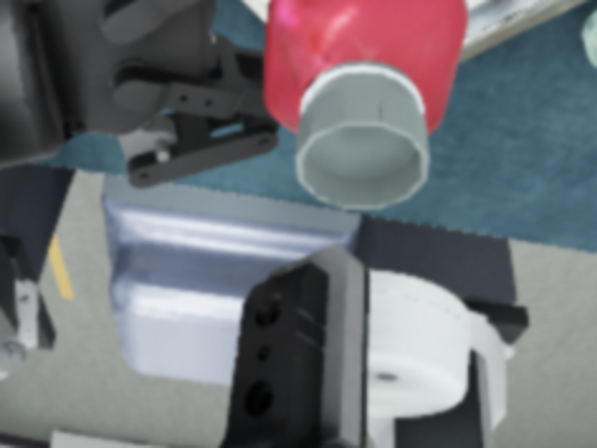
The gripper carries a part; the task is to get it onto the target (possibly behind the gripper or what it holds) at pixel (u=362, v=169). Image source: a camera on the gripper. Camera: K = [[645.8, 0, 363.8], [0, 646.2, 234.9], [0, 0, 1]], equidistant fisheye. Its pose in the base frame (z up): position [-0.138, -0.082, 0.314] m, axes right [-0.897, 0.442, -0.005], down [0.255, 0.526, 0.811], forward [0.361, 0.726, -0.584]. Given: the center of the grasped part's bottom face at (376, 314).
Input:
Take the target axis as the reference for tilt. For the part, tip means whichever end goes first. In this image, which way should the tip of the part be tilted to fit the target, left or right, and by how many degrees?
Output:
Left, 6 degrees
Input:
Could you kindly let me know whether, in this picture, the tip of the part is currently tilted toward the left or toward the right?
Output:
The tip is tilted toward the right.
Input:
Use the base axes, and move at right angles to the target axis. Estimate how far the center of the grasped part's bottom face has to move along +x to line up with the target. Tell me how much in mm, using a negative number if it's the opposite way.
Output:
4
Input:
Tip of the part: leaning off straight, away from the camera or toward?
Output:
Toward
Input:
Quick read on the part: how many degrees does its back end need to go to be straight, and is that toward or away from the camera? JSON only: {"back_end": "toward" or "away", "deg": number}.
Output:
{"back_end": "toward", "deg": 4}
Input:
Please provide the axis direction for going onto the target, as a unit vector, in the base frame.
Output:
[0.00, 0.00, -1.00]
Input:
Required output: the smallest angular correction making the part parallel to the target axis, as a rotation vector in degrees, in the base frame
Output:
[1, -7, 0]
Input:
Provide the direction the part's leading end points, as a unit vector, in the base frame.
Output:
[-0.13, -0.02, -0.99]
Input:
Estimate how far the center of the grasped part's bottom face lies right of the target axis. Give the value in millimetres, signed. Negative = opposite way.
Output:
3
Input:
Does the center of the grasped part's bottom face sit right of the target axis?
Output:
Yes
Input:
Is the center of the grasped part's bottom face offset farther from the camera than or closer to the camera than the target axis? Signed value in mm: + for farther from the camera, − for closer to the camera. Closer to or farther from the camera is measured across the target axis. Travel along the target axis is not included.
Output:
-2
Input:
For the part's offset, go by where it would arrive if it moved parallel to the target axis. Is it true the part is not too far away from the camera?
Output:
Yes
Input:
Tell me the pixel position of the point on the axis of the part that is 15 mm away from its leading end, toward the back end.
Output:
(368, 379)
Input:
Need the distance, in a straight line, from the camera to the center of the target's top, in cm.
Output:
16.8 cm
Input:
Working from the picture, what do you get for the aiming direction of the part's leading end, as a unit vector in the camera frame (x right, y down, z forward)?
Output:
[0.11, -0.85, 0.52]
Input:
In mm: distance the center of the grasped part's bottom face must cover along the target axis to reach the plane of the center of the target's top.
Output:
44 mm
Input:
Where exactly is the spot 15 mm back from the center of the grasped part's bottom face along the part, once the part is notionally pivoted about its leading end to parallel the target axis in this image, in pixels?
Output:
(376, 377)
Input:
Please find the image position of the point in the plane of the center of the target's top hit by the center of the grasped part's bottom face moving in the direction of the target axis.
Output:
(375, 162)
